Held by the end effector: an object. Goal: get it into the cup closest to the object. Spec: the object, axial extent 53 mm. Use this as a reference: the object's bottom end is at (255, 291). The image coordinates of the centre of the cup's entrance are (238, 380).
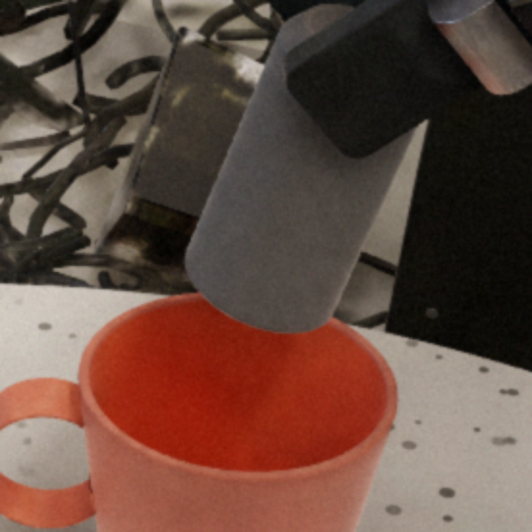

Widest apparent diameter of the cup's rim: 300 px
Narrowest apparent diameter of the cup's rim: 172 px
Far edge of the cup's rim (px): (247, 297)
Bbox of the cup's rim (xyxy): [89, 296, 388, 469]
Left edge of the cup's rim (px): (89, 364)
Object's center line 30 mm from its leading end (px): (316, 152)
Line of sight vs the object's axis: 60°
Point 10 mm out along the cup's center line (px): (243, 334)
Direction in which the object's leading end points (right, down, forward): [-0.33, 0.81, 0.48]
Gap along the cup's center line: 20.4 mm
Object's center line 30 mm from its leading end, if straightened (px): (270, 146)
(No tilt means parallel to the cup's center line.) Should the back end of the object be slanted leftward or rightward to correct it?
It should be slanted leftward.
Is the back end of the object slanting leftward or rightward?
It slants rightward.
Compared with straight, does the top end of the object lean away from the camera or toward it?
away
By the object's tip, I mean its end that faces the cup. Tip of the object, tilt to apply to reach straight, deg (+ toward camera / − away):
-2°
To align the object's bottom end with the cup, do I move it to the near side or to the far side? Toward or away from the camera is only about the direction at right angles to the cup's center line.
Far side
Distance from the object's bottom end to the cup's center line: 2.3 mm
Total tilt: 15°
